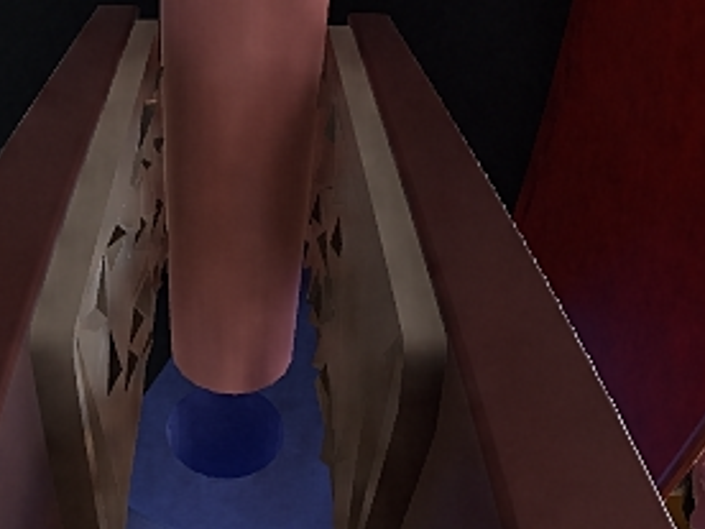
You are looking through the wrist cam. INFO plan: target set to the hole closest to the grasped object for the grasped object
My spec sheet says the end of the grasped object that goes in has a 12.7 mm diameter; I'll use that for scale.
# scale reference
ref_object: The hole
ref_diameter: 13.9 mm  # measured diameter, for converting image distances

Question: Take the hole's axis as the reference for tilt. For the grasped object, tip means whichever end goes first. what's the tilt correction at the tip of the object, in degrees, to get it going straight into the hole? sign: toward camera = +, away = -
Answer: -2.6°
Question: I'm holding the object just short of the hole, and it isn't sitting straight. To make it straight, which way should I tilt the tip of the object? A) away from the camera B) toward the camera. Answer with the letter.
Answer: A
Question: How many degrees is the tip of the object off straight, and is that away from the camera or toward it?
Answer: 2.6°, toward the camera
